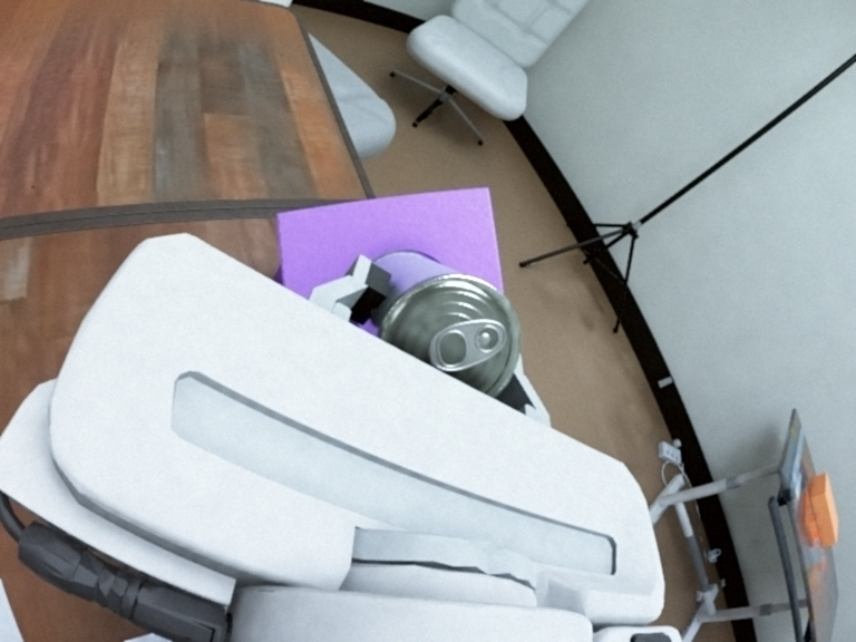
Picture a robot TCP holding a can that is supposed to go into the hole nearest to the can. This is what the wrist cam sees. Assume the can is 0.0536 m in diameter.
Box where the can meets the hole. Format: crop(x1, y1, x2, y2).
crop(280, 210, 480, 410)
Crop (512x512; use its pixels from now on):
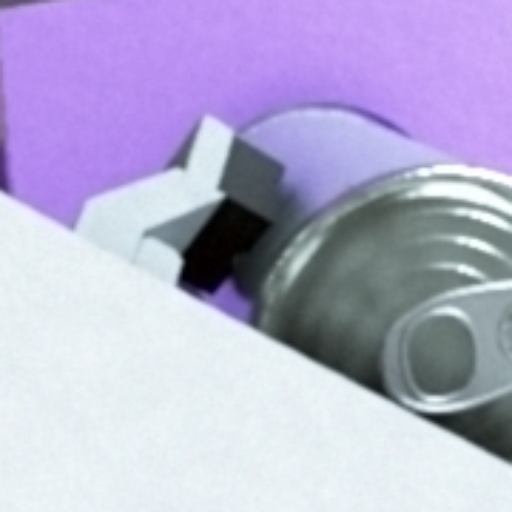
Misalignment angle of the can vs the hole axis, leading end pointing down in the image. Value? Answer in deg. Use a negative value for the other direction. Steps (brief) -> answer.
Leading end at (310, 230)
50 mm back along its center line: (369, 291)
If it were straight, that would be at (313, 220)
The difference has a component of 70.4 px down in the image
At about 6.04 px/mm, that's 70.4 / 6.04 = 11.7 mm
Its back end leans asin(11.7 / 50) = 14° that way, so its leading end points up in the image
=> -14
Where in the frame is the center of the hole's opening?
(321, 236)
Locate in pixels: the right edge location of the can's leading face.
(432, 226)
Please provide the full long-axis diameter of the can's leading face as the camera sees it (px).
254 px
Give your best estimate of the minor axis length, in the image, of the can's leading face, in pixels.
242 px
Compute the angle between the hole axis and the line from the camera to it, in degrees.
2 degrees
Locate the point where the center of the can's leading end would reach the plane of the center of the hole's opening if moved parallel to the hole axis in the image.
(310, 231)
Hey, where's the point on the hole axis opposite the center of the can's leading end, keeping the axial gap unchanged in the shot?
(322, 235)
